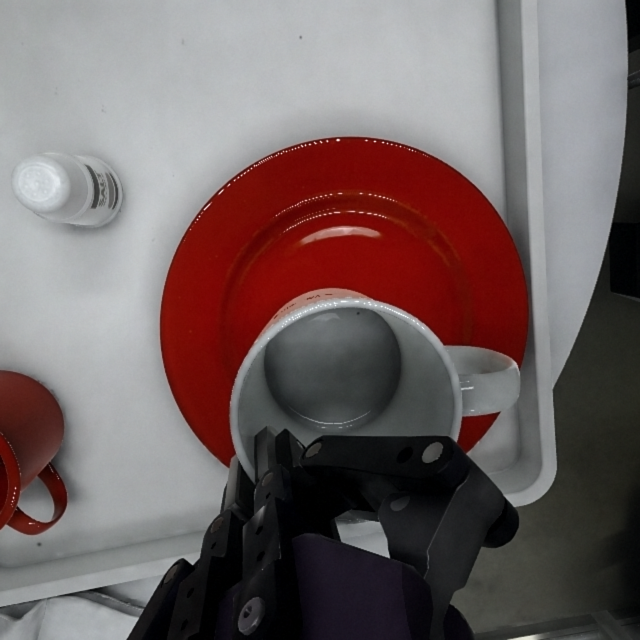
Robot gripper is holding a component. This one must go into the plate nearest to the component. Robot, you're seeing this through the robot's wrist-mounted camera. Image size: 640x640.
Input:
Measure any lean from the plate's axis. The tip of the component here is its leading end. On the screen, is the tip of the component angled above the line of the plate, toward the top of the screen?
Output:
No
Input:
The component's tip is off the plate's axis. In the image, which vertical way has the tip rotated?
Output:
Down
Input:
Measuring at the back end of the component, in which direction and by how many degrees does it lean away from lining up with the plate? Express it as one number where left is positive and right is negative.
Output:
+5°
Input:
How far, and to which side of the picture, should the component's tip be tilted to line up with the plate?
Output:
5° to the left
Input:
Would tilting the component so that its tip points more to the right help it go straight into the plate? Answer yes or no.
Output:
no
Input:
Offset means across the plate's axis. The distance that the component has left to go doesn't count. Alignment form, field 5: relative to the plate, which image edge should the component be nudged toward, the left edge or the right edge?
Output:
Right edge
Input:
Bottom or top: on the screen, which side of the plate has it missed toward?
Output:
bottom
